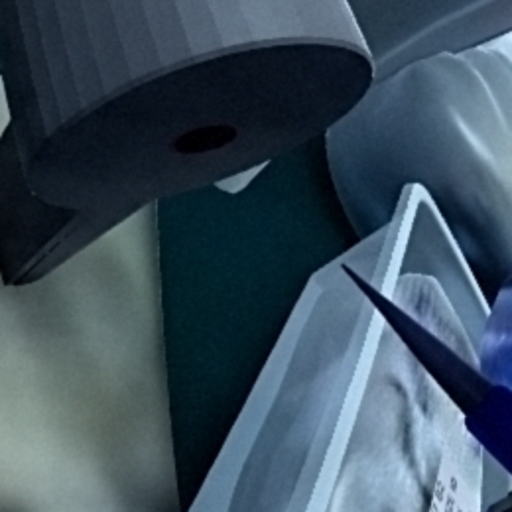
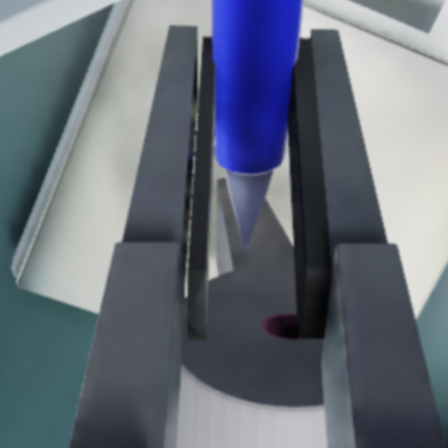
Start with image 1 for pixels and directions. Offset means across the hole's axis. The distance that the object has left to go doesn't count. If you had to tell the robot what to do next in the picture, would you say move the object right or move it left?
I'd say move it left.
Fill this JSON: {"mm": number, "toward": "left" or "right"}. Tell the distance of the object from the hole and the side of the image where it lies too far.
{"mm": 10.8, "toward": "right"}
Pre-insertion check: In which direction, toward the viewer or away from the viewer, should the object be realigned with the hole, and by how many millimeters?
Toward the viewer, 4.3 mm
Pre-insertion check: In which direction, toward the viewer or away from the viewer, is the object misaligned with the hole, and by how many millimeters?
Away from the viewer, 4.3 mm
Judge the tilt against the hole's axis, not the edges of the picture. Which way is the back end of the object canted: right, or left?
It's canted right.
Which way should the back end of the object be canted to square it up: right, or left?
It should be canted left.
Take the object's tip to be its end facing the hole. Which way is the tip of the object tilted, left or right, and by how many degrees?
Left, 23 degrees
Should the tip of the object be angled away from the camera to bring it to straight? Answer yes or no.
no
